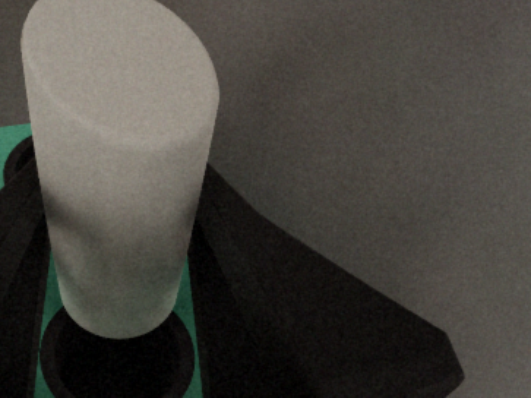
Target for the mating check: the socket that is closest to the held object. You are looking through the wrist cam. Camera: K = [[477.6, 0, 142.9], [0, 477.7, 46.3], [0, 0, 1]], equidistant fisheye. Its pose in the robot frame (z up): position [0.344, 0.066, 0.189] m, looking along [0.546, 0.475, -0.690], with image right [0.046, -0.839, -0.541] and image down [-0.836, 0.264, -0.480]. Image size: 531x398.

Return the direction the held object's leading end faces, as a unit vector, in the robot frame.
[-0.39, 0.52, -0.76]

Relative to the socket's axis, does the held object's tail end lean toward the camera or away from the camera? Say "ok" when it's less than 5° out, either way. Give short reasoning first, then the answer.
Leading end at (118, 288)
50 mm back along its center line: (120, 182)
If it were straight, that would be at (135, 191)
The difference has a component of 6.7 px away from the camera
At about 3.72 px/mm, that's 6.7 / 3.72 = 1.8 mm
Its tail end leans asin(1.8 / 50) = 2° that way, so its leading end points toward the camera
Final answer: ok

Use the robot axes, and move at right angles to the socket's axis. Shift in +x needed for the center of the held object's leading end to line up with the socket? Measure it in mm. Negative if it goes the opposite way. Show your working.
Move right ≈ 3.6 mm, along [-0.13, -0.81, -0.58]
Move away from the camera ≈ -19.8 mm, along [0.93, 0.10, -0.36]
x: 3.6 × -0.13 + -19.8 × 0.93 = -18.9 mm
Final answer: -18.9

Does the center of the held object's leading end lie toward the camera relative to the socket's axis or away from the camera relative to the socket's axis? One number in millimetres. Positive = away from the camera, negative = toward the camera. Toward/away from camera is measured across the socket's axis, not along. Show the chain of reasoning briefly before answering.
Leading end at (118, 288), socket at (117, 354)
Gap along the axis ≈ 3.3 mm
Pushed straight in, it lands at (117, 292)
Its miss has a component of 61.1 px away from the camera
Scale that way ≈ 3.09 px/mm
Offset = 61.1 / 3.09 = 19.8 mm
Final answer: +19.8

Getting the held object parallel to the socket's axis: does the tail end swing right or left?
right

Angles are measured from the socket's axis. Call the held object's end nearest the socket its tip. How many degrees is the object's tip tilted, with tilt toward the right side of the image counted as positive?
4°

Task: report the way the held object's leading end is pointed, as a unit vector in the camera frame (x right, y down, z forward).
[-0.05, 0.83, 0.56]

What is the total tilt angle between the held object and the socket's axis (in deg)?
4°
